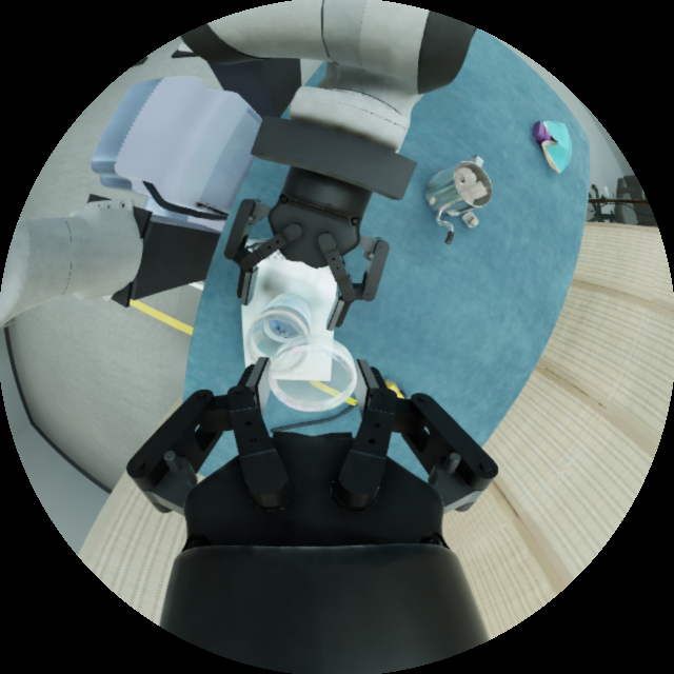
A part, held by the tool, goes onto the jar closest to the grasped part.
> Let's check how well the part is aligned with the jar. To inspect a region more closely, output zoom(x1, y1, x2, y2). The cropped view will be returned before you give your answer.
zoom(200, 250, 440, 490)
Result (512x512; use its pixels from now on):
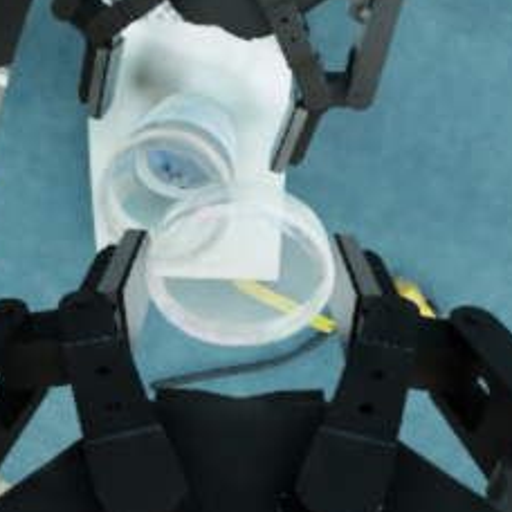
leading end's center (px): (239, 260)
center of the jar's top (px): (161, 210)
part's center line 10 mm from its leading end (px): (239, 281)
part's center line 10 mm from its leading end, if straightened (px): (239, 276)
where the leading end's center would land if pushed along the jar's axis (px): (240, 214)
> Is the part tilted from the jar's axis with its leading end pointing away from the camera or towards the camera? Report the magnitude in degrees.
towards, 10°
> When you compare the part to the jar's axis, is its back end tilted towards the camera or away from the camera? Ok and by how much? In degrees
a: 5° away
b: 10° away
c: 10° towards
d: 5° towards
b
